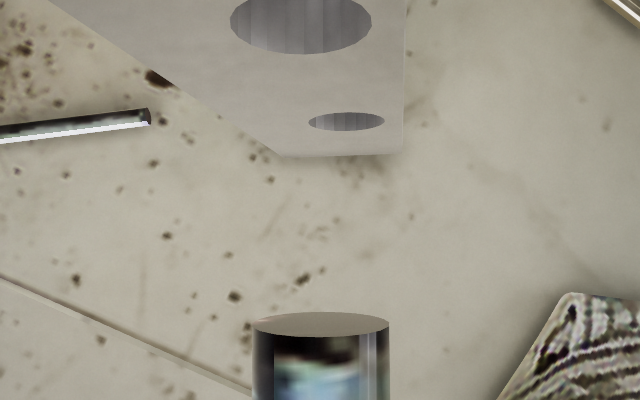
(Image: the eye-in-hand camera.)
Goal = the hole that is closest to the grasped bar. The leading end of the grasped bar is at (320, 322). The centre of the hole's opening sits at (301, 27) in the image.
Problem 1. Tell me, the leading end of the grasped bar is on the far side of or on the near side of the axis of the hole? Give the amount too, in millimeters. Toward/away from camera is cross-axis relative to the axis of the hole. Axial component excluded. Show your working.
Leading end at (320, 322), hole at (301, 27)
Gap along the axis ≈ 57.8 mm
Pushed straight in, it lands at (317, 36)
Its miss has a component of 9.9 px to the far side
Scale that way ≈ 2.19 px/mm
Offset = 9.9 / 2.19 = 4.5 mm
=> 4.5 mm to the far side
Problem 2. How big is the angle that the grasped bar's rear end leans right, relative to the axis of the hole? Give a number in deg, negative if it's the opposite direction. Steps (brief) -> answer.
Leading end at (320, 322)
10 mm back along its center line: (320, 375)
If it were straight, that would be at (321, 375)
The difference has a component of 0.2 px left
At about 5.15 px/mm, that's 0.2 / 5.15 = 0.0 mm
Its rear end leans asin(0.0 / 10) = 0° that way
=> 0
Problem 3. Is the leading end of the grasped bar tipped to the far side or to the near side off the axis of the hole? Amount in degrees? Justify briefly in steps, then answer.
Leading end at (320, 322)
10 mm back along its center line: (320, 375)
If it were straight, that would be at (321, 375)
The difference has a component of 0.1 px to the near side
At about 1.54 px/mm, that's 0.1 / 1.54 = 0.1 mm
Its rear end leans asin(0.1 / 10) = 1° that way, so its leading end points to the far side
=> 1 degree to the far side
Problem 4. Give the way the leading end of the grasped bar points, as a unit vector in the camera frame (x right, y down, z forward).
[-0.01, -1.00, 0.08]
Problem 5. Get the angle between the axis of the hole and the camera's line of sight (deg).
65
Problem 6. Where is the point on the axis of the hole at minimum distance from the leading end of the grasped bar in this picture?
(303, 327)
